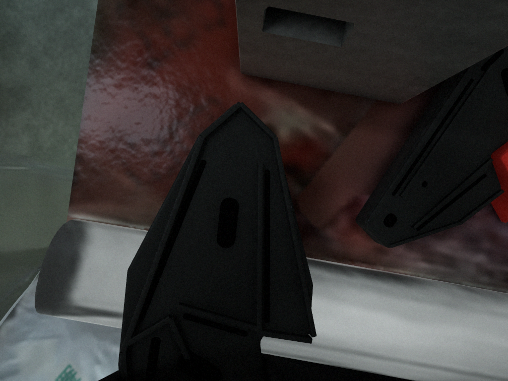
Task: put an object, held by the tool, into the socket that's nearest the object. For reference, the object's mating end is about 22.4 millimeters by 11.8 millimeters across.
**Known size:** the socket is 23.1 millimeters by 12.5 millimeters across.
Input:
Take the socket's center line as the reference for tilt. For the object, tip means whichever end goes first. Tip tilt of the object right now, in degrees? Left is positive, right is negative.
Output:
+6°
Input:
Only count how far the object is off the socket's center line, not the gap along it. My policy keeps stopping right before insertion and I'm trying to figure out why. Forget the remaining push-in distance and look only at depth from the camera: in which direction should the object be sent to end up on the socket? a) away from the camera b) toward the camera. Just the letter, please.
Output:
a
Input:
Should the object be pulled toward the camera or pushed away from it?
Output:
pushed
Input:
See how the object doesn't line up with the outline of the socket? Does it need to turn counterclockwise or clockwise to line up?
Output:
counterclockwise
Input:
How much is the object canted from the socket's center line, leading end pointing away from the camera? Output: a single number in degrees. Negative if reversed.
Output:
4
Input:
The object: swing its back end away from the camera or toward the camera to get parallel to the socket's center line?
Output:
Away
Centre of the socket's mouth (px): (305, 27)
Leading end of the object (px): (238, 108)
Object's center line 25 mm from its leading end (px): (230, 205)
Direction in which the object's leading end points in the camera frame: [0.08, -1.00, 0.05]
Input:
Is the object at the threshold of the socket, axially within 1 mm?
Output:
No
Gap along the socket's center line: 25 mm
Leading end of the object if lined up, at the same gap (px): (288, 120)
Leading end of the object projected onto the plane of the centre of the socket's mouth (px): (255, 11)
